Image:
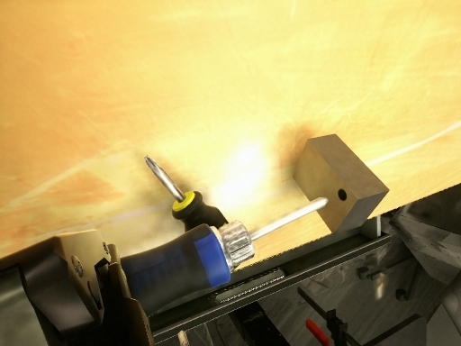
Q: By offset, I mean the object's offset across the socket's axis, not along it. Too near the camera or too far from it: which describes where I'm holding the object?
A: Too far from it.
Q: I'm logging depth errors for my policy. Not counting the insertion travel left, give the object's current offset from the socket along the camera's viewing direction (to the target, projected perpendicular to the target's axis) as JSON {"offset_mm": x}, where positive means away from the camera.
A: {"offset_mm": 3}
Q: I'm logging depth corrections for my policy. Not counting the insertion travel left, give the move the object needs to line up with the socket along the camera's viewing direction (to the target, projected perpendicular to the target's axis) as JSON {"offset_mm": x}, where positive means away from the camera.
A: {"offset_mm": -3}
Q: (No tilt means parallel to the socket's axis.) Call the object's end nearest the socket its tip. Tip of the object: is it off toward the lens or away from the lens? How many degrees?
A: Toward the lens, 8°
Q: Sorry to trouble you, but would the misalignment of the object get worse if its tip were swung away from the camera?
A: No
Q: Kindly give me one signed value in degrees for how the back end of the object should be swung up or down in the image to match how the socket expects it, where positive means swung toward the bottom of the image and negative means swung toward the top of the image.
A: -8°
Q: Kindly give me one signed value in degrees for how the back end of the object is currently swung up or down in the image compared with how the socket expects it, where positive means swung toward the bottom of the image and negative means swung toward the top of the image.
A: +8°
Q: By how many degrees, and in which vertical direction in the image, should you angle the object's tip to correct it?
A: 8° down
